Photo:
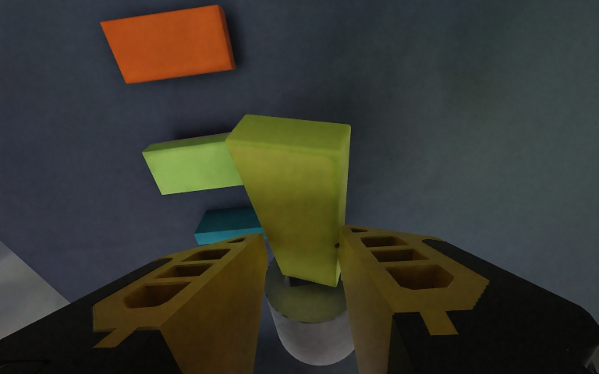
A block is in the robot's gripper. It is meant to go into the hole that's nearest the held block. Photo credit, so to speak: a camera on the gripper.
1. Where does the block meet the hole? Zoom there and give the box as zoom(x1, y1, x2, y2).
zoom(170, 50, 490, 370)
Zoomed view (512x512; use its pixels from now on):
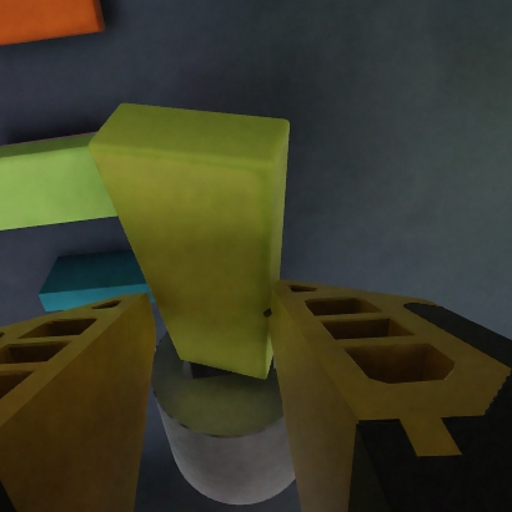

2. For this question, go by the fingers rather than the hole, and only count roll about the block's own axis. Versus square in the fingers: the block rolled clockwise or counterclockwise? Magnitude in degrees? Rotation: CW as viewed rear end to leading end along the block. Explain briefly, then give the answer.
Across its leading end, its midline runs from [185, 342] to [271, 365]
Square in the fingers, that would run from [183, 356] to [271, 350]
So it's rolled about 19° clockwise
Final answer: 19° clockwise

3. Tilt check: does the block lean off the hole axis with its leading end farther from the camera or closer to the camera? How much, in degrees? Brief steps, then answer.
If it were straight, the block would be seen about 40° from end-on
It's seen about 21° from end-on
Its rear end leans 40 - 21 = 19° closer to the camera, so its leading end points farther from the camera
Final answer: 19° farther

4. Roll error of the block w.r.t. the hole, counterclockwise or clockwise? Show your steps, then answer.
Across its leading end, its midline runs from [185, 342] to [271, 365]
Matched to the hole, that would run from [183, 357] to [271, 349]
So it's rolled about 20° clockwise
Final answer: Clockwise

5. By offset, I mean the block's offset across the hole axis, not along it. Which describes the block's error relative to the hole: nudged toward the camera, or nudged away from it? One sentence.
It's nudged toward the camera.

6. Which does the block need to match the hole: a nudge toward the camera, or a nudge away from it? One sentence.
It needs a nudge away from the camera.

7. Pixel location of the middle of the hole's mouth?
[228, 357]

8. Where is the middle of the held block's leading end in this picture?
[227, 353]

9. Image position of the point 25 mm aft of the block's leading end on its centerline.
[221, 321]

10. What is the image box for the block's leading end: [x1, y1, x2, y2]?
[180, 327, 274, 379]

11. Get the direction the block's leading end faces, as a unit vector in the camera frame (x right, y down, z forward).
[0.11, 0.64, 0.76]

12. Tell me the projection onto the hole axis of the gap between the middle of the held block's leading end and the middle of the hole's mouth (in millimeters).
7.4

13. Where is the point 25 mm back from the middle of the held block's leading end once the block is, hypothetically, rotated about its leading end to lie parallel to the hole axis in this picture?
[219, 299]

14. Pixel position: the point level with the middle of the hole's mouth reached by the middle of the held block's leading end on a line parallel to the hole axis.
[229, 367]

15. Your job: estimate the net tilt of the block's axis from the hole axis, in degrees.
19
